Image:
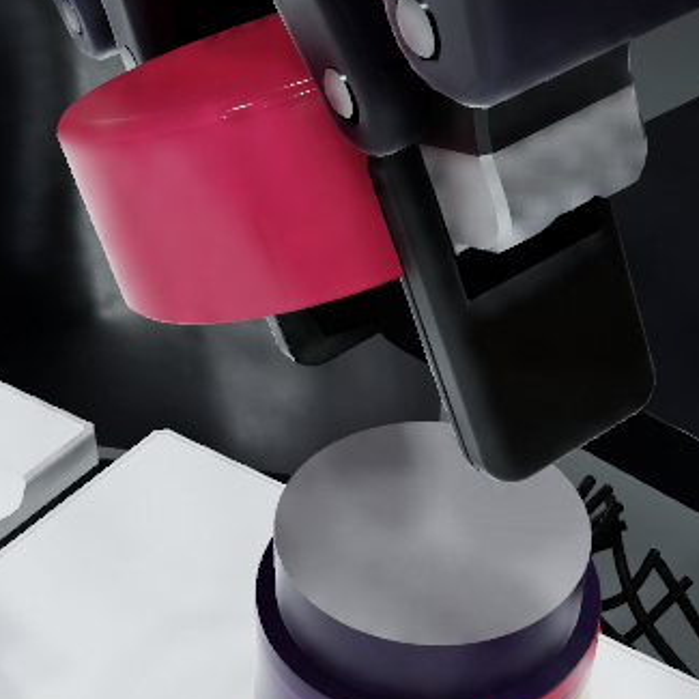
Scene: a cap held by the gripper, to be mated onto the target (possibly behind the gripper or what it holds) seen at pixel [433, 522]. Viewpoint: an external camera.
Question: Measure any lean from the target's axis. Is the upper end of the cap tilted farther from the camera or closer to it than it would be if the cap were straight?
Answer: farther
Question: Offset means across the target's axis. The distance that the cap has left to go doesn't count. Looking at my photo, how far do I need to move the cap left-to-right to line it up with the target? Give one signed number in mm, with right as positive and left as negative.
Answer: +12.8 mm
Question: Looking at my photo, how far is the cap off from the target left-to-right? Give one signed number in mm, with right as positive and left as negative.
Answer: -12.8 mm
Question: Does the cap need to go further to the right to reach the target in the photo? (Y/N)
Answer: Y
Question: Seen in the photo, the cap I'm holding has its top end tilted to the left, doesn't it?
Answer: Yes
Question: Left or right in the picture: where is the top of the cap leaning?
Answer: Left
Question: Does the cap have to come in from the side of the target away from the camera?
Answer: Yes
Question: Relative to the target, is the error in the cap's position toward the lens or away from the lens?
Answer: Away from the lens
